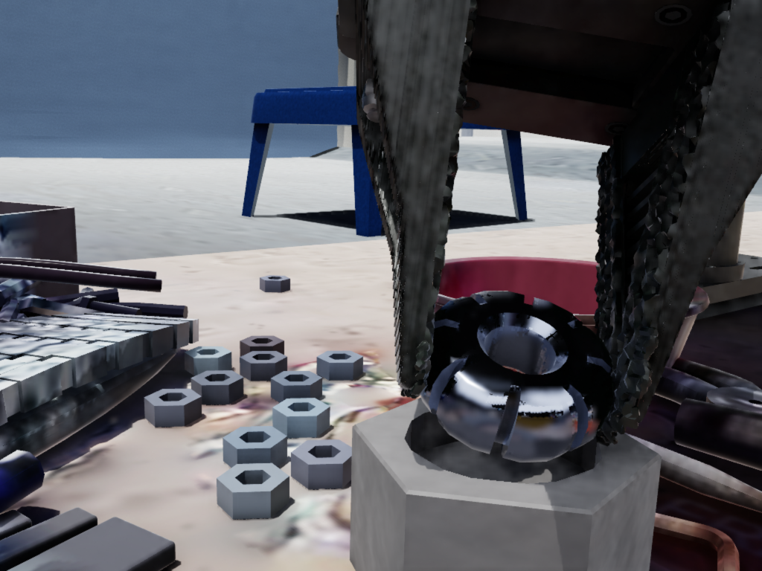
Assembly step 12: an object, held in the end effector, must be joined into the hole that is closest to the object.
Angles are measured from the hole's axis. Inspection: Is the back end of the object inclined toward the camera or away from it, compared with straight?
The back end is inclined 24.4° toward the camera.
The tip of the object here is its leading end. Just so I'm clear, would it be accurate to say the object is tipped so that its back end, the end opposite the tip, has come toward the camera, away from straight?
Yes
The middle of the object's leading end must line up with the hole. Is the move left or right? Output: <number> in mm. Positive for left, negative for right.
0.1
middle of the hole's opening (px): [501, 438]
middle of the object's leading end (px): [504, 396]
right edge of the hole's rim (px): [602, 448]
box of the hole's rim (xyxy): [404, 403, 601, 483]
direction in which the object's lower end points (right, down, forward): [-0.13, 0.79, 0.60]
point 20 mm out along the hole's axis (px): [507, 347]
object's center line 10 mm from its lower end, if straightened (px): [507, 350]
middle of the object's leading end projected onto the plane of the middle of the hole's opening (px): [502, 438]
